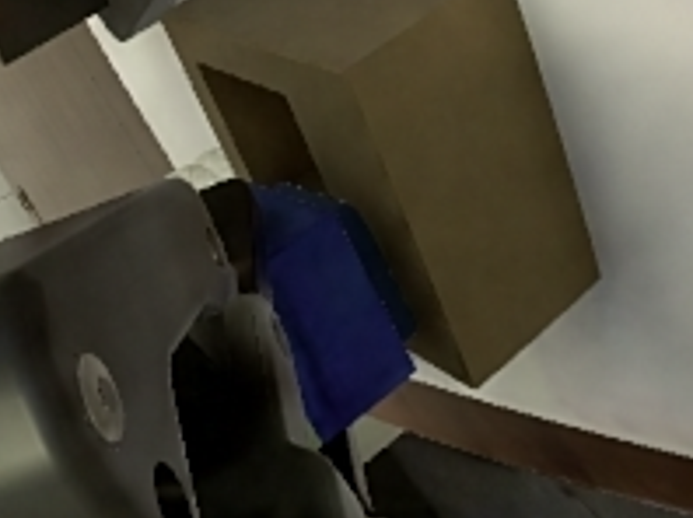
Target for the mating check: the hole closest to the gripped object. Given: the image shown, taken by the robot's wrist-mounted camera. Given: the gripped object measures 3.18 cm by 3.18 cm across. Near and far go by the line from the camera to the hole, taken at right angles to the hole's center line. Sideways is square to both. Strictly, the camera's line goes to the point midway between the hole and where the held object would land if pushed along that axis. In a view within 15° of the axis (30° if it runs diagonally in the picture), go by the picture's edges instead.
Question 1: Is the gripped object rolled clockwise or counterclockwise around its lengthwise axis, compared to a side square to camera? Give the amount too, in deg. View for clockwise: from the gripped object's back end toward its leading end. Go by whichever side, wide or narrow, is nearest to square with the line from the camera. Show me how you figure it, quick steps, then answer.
Across its leading end, its midline runs from [314, 190] to [379, 316]
Square to the camera, that would run from [299, 192] to [397, 318]
So it's rolled about 29° clockwise
Answer: 29 degrees clockwise

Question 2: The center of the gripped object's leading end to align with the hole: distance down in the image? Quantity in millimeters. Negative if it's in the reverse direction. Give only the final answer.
-21.2

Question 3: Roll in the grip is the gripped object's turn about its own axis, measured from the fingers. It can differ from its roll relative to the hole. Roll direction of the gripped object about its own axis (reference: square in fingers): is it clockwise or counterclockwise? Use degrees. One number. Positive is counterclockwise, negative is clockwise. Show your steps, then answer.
Across its leading end, its midline runs from [314, 190] to [379, 316]
Square in the fingers, that would run from [319, 192] to [374, 313]
So it's rolled about 6° counterclockwise
Answer: +6

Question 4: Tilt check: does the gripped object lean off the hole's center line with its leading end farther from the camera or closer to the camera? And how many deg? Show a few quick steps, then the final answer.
If it were straight, the gripped object would be seen about 72° from end-on
It's seen about 71° from end-on
Its back end leans 72 - 71 = 1° closer to the camera, so its leading end points farther from the camera
Answer: 1 degree farther

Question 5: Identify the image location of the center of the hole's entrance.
[272, 155]

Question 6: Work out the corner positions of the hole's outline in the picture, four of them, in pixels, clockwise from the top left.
[195, 61], [285, 94], [357, 256], [263, 203]

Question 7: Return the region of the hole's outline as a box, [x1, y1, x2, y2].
[195, 61, 357, 256]

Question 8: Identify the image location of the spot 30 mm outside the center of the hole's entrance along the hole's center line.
[128, 251]

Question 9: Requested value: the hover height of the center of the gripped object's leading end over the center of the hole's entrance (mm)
1.4

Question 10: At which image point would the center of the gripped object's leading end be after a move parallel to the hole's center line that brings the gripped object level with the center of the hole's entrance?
[354, 250]
